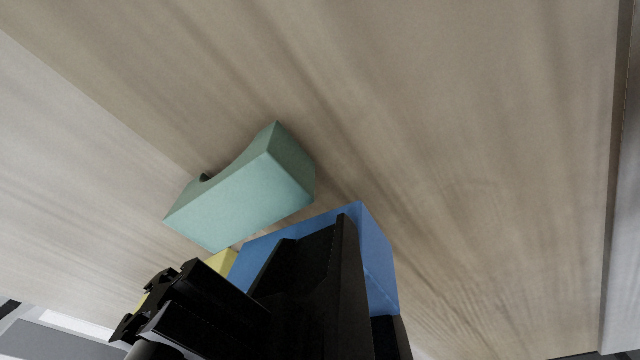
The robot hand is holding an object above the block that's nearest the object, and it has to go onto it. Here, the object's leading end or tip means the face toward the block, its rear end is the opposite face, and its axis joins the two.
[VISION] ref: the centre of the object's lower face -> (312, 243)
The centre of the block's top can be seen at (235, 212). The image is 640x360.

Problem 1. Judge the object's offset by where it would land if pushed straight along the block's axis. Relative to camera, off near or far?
Far
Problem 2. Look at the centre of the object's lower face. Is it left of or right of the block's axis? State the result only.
Right
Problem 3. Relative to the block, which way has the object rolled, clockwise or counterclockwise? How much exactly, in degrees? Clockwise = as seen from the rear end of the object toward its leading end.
2 degrees clockwise
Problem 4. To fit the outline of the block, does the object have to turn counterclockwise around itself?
Yes
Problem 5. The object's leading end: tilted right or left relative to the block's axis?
Right
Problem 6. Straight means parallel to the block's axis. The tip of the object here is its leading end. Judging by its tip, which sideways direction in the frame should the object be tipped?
Left
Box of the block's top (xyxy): [159, 150, 316, 255]
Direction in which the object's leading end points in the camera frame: [0.14, -0.58, 0.80]
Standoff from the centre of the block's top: 5 mm
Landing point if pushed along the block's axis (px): (312, 234)
